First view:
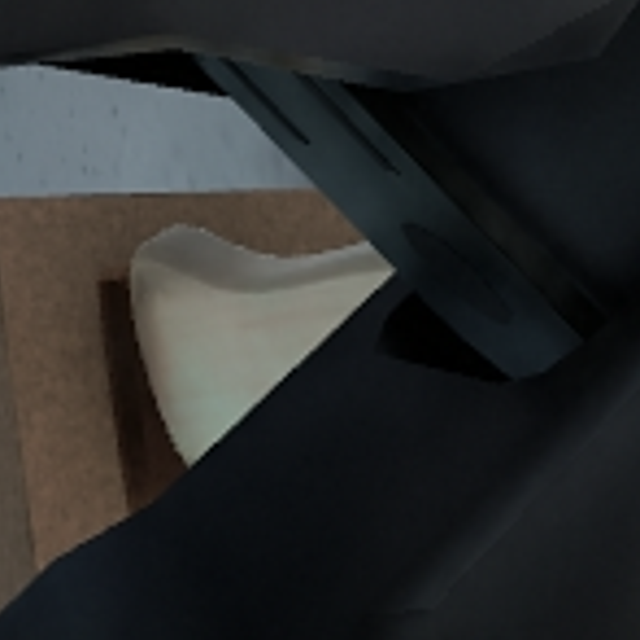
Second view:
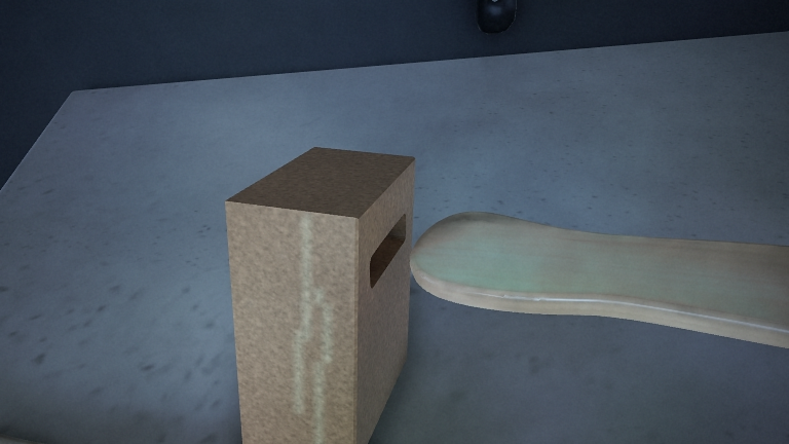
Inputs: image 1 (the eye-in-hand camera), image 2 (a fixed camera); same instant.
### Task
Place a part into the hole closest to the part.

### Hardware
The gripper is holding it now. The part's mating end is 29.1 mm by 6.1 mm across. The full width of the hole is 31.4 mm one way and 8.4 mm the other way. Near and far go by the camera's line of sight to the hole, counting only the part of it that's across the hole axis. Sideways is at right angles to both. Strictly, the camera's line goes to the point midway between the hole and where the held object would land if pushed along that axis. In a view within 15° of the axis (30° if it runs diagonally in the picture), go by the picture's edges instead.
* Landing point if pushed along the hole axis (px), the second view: [393, 242]

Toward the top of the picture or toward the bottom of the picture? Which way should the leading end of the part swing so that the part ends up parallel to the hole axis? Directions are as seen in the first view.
Down

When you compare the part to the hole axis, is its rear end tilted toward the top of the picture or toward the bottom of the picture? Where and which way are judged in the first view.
Down
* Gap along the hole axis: 0.64 cm
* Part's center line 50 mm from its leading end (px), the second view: [644, 269]
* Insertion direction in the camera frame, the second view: [-0.96, -0.12, 0.24]

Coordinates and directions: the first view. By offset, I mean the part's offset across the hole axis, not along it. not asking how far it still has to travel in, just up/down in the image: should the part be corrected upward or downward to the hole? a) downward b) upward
a

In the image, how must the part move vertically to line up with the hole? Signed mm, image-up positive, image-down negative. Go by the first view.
-2.7 mm

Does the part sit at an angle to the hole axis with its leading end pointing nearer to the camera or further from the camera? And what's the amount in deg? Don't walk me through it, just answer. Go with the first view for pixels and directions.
Further, 12°
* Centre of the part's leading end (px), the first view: [165, 357]
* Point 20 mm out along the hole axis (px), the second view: [474, 259]
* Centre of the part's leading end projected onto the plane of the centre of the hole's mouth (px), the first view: [140, 369]
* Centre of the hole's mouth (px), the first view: [144, 394]
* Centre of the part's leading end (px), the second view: [419, 246]
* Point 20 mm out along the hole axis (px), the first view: [223, 356]

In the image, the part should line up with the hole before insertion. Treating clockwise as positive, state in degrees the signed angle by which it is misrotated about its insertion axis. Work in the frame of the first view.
-15°

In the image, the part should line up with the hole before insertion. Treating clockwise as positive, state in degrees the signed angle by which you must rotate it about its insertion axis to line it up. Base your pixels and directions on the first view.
+15°
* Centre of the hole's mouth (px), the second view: [389, 247]
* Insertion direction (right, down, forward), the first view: [-0.52, 0.26, 0.81]

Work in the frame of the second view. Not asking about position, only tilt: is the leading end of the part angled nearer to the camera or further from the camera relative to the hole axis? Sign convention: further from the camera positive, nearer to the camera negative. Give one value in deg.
16

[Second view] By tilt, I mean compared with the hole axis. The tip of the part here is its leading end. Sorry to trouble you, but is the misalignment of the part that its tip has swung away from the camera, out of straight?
Yes
